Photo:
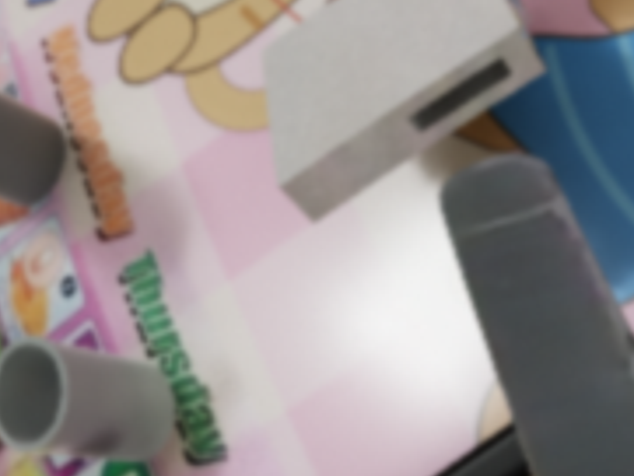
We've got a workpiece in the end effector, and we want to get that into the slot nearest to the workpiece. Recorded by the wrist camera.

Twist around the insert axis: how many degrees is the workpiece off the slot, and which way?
20°, clockwise
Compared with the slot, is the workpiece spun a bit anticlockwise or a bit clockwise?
clockwise
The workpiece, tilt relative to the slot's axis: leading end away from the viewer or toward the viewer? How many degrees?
Away, 1°
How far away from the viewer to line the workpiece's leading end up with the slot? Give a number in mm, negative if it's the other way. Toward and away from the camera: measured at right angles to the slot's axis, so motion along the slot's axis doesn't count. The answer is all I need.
-2.6
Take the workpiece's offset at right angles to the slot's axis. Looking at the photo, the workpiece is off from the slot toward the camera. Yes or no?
No
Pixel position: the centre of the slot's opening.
(459, 95)
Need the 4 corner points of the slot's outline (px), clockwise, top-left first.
(407, 118), (501, 56), (513, 73), (419, 134)
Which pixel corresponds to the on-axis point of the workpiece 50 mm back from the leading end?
(573, 373)
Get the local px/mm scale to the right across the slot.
5.7
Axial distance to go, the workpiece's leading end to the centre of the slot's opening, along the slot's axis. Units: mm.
19.0 mm
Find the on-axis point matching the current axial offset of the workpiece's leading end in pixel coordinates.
(483, 154)
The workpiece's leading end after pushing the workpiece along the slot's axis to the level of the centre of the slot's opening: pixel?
(464, 107)
